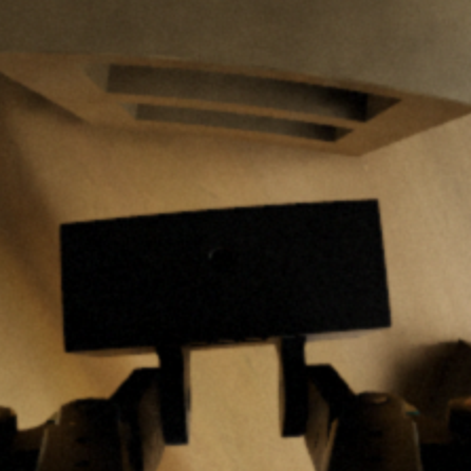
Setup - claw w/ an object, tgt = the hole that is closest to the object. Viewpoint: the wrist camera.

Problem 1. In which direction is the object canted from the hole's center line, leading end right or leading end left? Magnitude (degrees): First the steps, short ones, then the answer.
Leading end at (219, 227)
50 mm back along its center line: (234, 421)
If it were straight, that would be at (198, 409)
The difference has a component of 34.8 px right
At about 3.78 px/mm, that's 34.8 / 3.78 = 9.2 mm
Its tail end leans asin(9.2 / 50) = 11° that way, so its leading end points left
Final answer: left, 11°

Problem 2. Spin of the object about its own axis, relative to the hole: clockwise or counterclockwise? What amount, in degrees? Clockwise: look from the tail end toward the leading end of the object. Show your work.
Across its leading end, its midline runs from (77, 240) to (361, 218)
Matched to the hole, that would run from (77, 240) to (361, 218)
So it's rolled about 0°
Final answer: 0°

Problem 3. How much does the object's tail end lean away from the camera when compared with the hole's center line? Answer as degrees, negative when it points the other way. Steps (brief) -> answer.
If it were straight, the object would be seen about 92° from end-on
It's seen about 75° from end-on
Its tail end leans 92 - 75 = 17° toward the camera, so its leading end points away from the camera
Final answer: -17

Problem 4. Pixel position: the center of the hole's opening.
(236, 90)

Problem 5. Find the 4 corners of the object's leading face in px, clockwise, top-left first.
(57, 222), (378, 198), (348, 235), (93, 254)

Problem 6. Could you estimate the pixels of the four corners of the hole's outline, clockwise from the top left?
(70, 61), (402, 99), (365, 122), (105, 92)

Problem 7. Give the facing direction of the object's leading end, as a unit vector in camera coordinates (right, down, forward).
[-0.08, -0.99, 0.09]

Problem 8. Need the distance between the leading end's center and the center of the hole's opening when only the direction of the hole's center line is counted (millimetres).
37.0 mm

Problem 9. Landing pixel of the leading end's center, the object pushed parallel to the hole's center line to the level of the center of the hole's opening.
(235, 88)
